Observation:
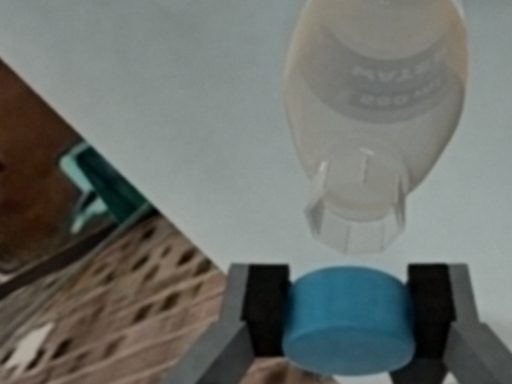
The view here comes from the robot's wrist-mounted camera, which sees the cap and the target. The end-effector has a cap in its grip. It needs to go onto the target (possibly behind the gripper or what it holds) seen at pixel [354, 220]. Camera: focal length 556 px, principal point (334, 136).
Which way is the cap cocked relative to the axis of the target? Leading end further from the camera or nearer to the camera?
Nearer
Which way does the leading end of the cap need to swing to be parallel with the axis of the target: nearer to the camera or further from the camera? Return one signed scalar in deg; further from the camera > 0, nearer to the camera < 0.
+13
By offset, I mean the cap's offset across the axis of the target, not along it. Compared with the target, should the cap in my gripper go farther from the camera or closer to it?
It should go closer to the camera.
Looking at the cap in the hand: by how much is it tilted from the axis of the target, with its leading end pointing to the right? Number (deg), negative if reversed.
-7
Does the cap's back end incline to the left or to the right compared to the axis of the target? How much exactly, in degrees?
7° right
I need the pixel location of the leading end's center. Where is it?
(348, 294)
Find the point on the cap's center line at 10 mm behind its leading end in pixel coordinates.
(348, 333)
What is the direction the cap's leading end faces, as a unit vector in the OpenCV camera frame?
[0.02, -0.74, 0.68]
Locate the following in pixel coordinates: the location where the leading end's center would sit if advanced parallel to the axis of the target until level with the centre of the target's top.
(352, 264)
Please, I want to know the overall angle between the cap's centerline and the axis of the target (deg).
15
